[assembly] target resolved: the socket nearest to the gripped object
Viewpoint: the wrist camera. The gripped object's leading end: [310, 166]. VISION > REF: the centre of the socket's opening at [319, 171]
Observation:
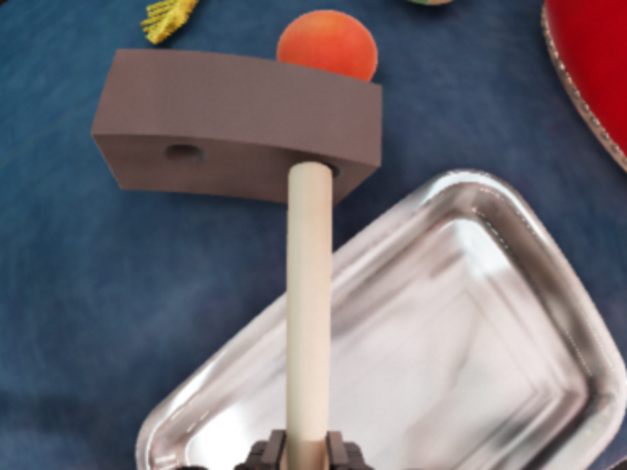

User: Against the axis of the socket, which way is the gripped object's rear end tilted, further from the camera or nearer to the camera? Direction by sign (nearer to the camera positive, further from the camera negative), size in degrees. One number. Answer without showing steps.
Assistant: -5
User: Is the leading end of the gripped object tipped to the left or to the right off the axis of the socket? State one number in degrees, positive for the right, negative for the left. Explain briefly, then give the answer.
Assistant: Leading end at [310, 166]
50 mm back along its center line: [308, 292]
If it were straight, that would be at [300, 291]
The difference has a component of 8.1 px to the right
At about 2.7 px/mm, that's 8.1 / 2.7 = 3.0 mm
Its rear end leans asin(3.0 / 50) = 3° that way, so its leading end points to the left
Answer: -3
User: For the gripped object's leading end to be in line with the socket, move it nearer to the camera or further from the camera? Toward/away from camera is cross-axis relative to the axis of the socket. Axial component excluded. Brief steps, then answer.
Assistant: Leading end at [310, 166], socket at [319, 171]
Gap along the axis ≈ 2.3 mm
Pushed straight in, it lands at [310, 161]
Its miss has a component of 9.4 px nearer to the camera
Scale that way ≈ 1.03 px/mm
Offset = 9.4 / 1.03 = 9.1 mm
Answer: Further
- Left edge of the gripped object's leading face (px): [291, 166]
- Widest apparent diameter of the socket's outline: 43 px
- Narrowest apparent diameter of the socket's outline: 17 px
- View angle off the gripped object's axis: 70°
